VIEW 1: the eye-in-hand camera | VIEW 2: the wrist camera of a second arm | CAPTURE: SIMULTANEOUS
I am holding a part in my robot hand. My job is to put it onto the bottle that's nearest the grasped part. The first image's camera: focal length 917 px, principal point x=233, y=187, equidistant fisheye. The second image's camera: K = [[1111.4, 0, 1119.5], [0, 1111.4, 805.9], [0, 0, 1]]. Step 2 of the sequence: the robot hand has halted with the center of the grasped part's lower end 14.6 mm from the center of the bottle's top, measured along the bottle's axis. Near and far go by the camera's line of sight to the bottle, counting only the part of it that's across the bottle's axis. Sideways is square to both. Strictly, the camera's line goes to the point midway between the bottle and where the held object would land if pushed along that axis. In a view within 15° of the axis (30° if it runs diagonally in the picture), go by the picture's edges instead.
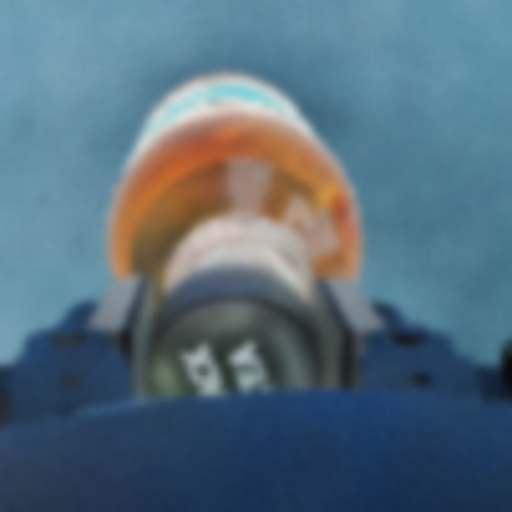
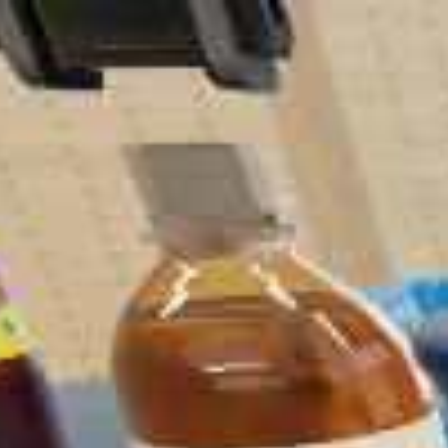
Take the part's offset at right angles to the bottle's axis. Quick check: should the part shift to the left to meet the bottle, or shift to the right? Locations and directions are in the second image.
It should shift to the right.
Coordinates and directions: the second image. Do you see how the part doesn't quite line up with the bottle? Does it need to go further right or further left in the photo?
It needs to go further right.
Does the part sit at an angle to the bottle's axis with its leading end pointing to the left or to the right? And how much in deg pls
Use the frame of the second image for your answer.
1.6 degrees right
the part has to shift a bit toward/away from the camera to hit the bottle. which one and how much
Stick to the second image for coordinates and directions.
toward, 1.8 mm
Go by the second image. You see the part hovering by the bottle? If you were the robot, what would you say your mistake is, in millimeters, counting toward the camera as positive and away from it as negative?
-1.8 mm
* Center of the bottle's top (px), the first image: x=243, y=317
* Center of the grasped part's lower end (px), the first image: x=233, y=340
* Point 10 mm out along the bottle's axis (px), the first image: x=245, y=336
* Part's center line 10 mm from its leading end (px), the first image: x=233, y=364
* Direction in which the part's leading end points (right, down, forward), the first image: [-0.01, -0.24, 0.97]
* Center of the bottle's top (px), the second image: x=188, y=144
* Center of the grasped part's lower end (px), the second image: x=148, y=66
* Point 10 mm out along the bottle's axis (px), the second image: x=168, y=91
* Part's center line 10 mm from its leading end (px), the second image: x=125, y=9
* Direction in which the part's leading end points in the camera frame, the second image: [-0.01, 0.82, 0.57]
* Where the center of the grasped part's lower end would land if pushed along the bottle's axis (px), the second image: x=177, y=143
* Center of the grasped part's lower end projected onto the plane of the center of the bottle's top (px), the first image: x=230, y=313
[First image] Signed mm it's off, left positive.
2.3 mm
